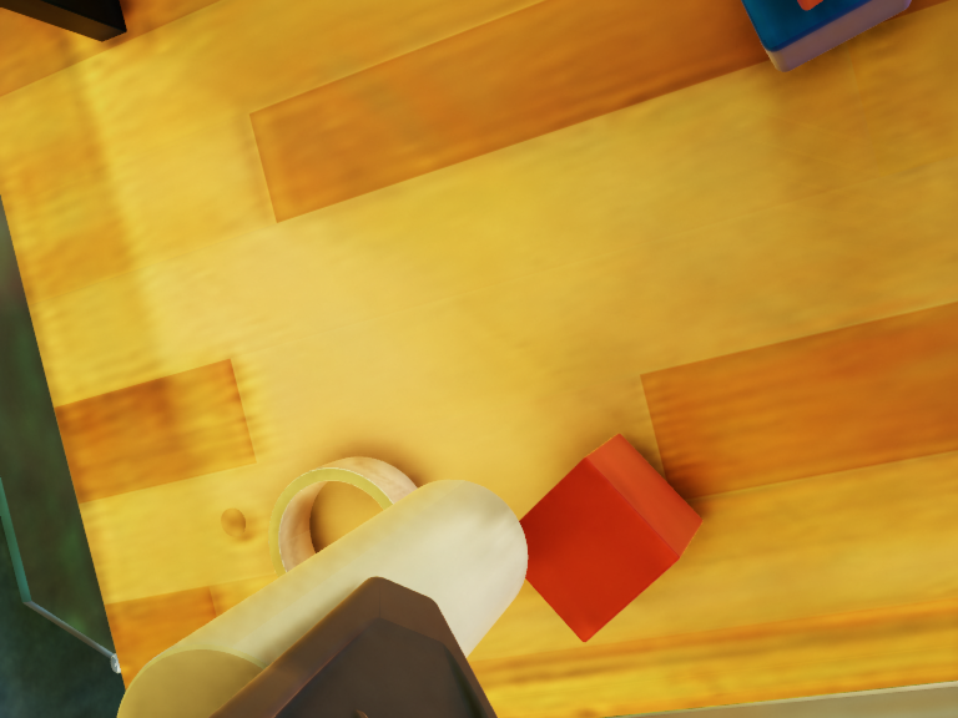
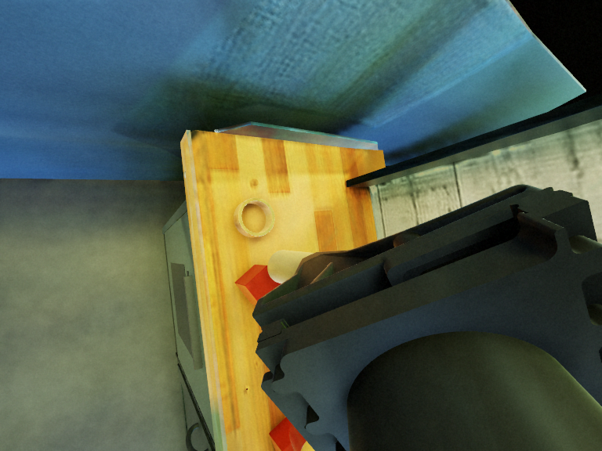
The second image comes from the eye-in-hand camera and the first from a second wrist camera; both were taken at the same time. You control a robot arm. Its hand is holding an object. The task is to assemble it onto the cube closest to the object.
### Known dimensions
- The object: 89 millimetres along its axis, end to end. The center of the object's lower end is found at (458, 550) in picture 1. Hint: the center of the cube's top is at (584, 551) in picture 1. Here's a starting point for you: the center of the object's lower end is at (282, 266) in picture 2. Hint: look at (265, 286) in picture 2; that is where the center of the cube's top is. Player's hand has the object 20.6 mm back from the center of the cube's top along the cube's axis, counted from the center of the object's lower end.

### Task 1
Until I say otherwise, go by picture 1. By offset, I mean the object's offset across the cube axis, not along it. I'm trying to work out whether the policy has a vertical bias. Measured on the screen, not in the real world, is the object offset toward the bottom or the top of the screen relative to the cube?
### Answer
Top

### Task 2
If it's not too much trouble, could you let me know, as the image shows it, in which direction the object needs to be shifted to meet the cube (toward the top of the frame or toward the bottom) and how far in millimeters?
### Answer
Toward the bottom of the frame, 3.8 mm

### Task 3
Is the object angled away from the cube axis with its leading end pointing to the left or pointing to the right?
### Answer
Left

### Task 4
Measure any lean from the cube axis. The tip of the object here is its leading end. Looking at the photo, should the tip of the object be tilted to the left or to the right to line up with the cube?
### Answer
To the right.

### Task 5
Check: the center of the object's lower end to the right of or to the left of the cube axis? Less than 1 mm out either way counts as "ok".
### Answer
Left

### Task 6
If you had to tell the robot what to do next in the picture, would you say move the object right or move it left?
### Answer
I'd say move it right.

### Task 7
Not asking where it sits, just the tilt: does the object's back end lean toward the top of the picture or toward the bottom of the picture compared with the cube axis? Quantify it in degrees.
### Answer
0.6° down
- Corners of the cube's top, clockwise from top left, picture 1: (492, 544), (584, 455), (681, 559), (583, 645)
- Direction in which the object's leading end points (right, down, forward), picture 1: [0.29, -0.11, 0.95]
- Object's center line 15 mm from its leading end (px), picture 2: (290, 268)
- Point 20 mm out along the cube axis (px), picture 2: (275, 288)
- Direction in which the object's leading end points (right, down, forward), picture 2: [-0.53, 0.04, 0.85]
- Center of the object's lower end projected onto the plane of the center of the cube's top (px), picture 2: (271, 265)
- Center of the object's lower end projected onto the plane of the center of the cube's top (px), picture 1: (494, 524)
